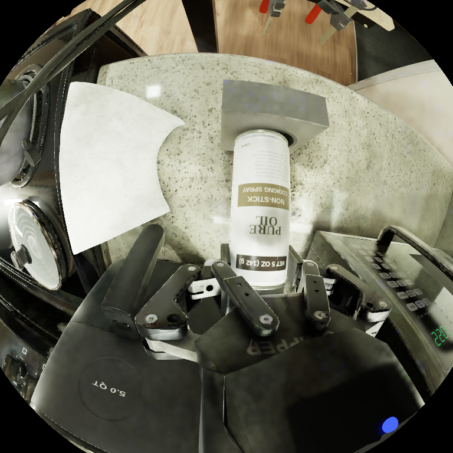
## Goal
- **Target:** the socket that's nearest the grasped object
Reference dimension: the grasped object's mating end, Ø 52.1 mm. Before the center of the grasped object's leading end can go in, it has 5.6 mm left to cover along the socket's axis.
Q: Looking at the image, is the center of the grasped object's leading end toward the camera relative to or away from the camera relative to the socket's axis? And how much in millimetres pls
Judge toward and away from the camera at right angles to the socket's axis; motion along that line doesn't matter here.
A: Unclear from this view: somewhere between 12.0 mm toward and 1.0 mm away. I'd look again from closer, or from another side.

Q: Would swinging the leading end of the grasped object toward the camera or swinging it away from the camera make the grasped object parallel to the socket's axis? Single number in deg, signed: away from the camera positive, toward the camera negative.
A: -9

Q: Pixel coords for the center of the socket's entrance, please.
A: (267, 140)

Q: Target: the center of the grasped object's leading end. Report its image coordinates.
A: (261, 143)

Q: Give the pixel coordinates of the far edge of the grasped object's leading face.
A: (261, 154)

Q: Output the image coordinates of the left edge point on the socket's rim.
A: (241, 140)

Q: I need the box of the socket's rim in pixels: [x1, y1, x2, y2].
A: [241, 130, 293, 149]

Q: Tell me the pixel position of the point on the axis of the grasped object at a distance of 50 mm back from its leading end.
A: (261, 192)

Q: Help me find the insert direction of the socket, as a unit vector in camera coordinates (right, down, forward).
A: [0.04, -0.99, -0.10]

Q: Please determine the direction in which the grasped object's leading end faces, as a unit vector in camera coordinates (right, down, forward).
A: [0.06, -1.00, 0.05]

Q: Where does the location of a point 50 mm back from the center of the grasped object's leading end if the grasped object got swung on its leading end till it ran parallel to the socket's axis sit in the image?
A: (260, 194)

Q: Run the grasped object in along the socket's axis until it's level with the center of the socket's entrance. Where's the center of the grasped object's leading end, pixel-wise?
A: (261, 138)
